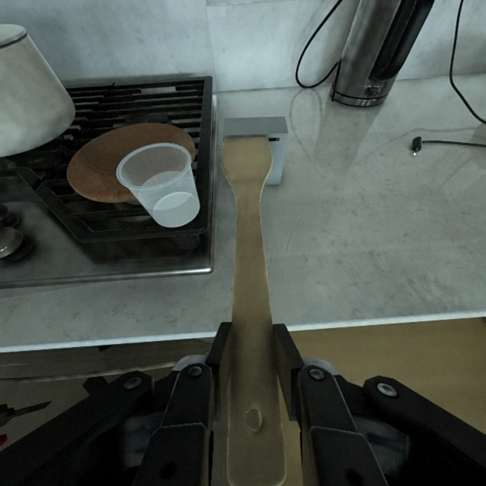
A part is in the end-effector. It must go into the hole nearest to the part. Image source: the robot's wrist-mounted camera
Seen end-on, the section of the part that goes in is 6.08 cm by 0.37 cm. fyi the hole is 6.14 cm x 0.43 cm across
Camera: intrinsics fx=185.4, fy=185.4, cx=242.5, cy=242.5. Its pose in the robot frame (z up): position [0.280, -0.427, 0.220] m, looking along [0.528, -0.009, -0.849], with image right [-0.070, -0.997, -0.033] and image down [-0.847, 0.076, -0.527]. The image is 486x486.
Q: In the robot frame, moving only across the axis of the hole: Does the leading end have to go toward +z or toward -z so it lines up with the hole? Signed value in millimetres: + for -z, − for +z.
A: 2.8
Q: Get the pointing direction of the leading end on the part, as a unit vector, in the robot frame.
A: [1.00, -0.06, -0.08]
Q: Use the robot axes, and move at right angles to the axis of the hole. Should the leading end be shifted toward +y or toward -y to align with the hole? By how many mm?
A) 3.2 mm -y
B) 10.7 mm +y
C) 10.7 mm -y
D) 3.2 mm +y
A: C
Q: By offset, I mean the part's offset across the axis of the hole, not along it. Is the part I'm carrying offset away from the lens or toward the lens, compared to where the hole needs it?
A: It's offset toward the lens.
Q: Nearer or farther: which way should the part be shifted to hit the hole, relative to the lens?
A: Farther
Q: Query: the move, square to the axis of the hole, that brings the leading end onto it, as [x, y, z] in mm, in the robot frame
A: [-0.8, -10.7, -2.8]
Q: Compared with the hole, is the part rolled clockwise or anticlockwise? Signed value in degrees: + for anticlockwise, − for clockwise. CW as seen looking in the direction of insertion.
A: 0.6
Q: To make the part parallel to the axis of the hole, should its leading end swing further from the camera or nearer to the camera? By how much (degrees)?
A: Nearer, 4.3 degrees
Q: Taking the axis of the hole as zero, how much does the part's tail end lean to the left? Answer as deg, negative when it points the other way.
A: -1.0
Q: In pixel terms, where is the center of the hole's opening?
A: [253, 140]
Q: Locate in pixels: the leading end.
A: [246, 138]
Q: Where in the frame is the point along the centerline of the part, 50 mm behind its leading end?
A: [246, 158]
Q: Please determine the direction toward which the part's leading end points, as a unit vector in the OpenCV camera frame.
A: [-0.01, -0.81, 0.59]
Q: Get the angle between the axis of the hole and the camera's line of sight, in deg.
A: 29.3 degrees
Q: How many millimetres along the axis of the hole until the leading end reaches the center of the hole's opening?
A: 0.6 mm
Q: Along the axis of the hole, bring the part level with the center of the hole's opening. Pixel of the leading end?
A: [246, 138]
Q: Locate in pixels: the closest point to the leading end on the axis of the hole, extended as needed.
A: [253, 140]
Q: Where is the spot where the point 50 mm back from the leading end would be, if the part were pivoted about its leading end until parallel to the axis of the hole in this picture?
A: [246, 161]
